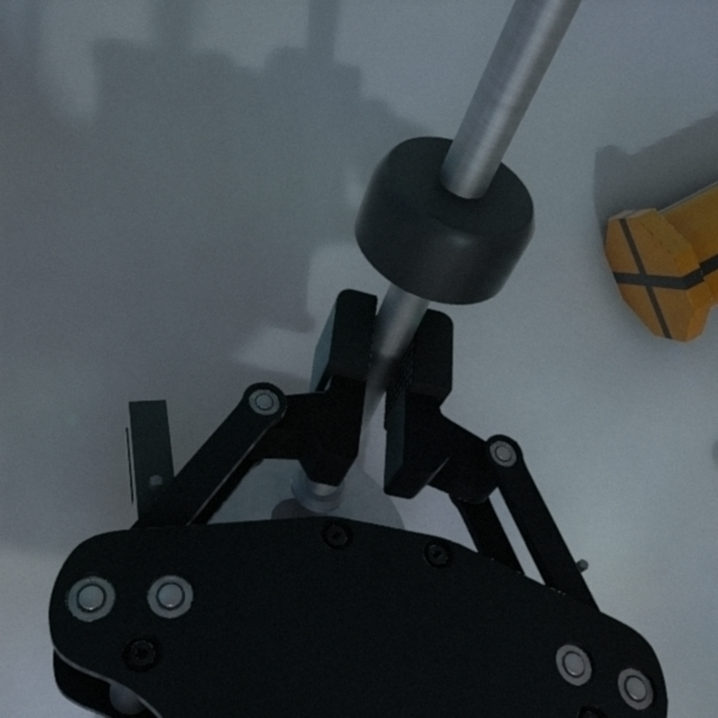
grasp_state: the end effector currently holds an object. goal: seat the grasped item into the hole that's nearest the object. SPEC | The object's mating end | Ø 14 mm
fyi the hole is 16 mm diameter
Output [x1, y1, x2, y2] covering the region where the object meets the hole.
[250, 430, 370, 550]
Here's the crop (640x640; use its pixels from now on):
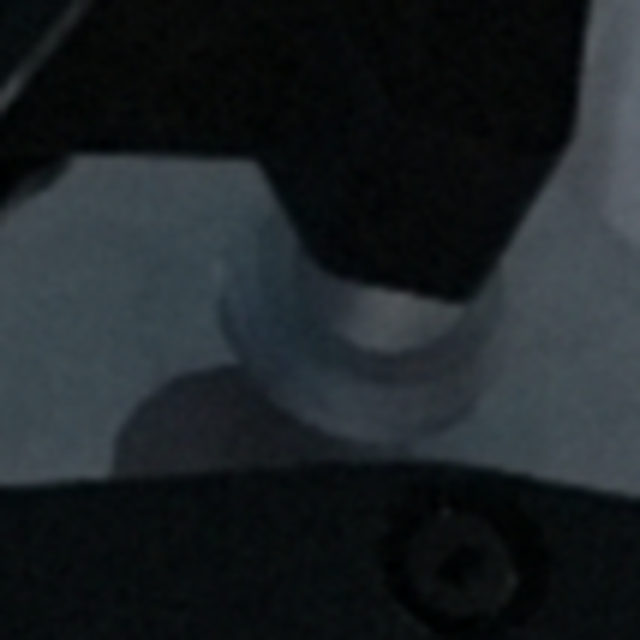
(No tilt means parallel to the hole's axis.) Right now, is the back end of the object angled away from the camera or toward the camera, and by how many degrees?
Toward the camera, 9 degrees
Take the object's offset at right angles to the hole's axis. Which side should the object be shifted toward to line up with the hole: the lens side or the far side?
the lens side
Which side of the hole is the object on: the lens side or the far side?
the far side
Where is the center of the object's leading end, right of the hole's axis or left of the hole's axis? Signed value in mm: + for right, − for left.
+0.3
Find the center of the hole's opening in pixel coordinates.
[276, 497]
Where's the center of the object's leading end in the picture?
[358, 320]
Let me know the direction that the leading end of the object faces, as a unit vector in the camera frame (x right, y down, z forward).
[-0.28, 0.64, 0.71]
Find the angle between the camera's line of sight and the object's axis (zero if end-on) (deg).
35°
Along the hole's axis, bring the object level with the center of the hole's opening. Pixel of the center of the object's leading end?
[287, 488]
